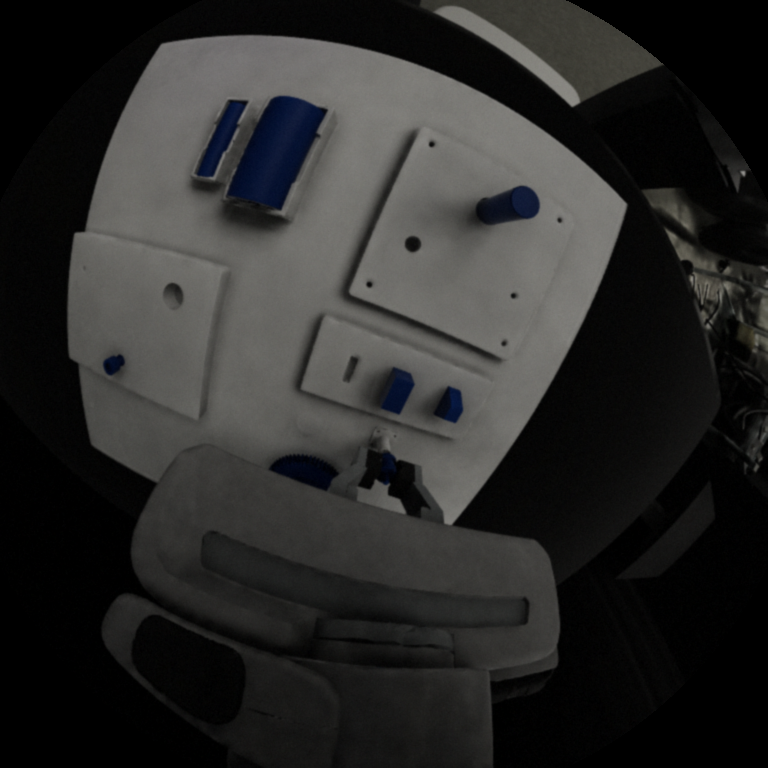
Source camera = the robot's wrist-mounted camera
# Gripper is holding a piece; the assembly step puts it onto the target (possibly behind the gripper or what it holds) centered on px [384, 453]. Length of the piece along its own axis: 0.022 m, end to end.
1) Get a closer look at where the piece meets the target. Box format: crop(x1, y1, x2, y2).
crop(340, 430, 440, 530)
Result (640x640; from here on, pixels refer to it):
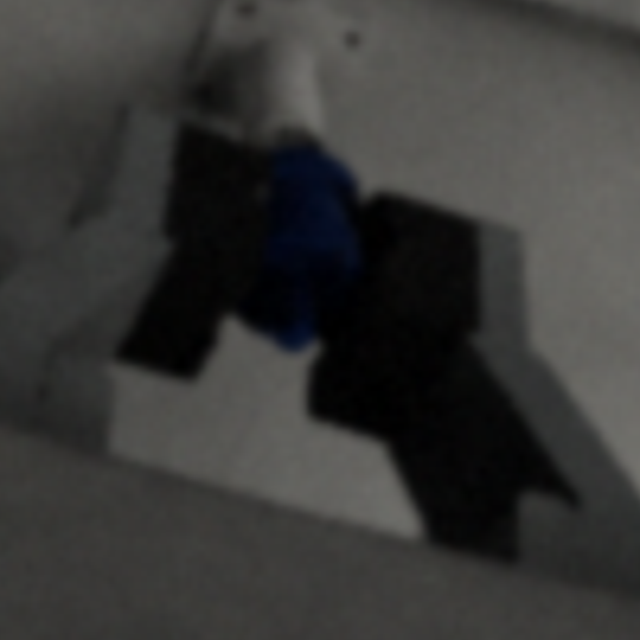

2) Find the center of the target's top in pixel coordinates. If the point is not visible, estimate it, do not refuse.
[283, 149]

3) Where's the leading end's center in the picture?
[291, 199]

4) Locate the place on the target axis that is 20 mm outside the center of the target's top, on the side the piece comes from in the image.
[296, 277]

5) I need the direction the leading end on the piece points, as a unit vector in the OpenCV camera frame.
[-0.01, -0.35, 0.94]

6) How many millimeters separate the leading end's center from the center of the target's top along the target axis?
11 mm

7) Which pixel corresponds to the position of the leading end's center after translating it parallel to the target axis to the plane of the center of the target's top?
[284, 133]

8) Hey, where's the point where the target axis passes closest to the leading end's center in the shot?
[290, 215]

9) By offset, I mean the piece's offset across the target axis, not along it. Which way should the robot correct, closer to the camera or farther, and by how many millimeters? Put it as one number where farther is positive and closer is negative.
+2 mm

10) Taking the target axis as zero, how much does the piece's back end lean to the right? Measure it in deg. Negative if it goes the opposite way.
-3

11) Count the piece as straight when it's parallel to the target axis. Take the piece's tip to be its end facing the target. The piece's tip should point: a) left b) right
a

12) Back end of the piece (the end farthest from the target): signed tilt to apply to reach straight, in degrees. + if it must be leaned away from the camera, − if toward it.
4°

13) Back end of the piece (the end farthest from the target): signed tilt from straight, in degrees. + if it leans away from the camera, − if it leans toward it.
-4°
